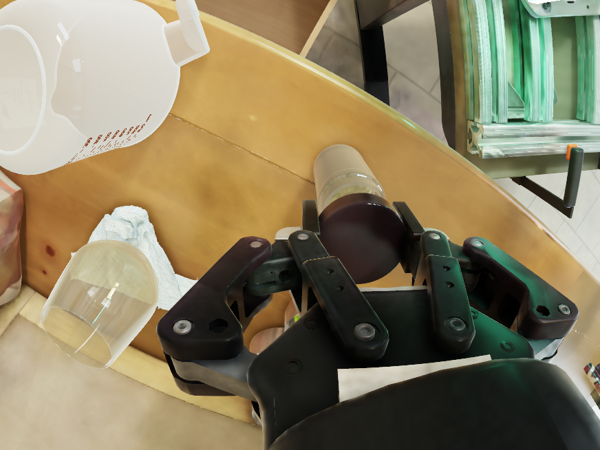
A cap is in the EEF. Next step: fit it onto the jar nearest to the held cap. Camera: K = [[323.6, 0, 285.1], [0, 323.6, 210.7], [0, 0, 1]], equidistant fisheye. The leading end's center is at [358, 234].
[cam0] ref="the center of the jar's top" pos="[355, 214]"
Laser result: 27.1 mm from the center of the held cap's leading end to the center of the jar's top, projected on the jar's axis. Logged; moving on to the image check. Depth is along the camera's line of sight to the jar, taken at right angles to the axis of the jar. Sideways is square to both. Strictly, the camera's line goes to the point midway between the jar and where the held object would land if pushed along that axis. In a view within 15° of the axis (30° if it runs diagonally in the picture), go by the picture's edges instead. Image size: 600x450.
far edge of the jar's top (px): [364, 241]
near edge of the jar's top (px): [345, 184]
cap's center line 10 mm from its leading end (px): [361, 244]
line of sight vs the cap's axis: 31°
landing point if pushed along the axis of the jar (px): [350, 211]
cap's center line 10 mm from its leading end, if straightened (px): [361, 244]

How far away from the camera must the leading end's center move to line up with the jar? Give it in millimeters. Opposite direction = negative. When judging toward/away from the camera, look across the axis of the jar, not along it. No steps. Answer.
2.8

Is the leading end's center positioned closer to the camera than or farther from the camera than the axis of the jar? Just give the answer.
closer

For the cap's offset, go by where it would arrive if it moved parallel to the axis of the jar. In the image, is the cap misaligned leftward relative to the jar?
Yes
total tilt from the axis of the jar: 0°
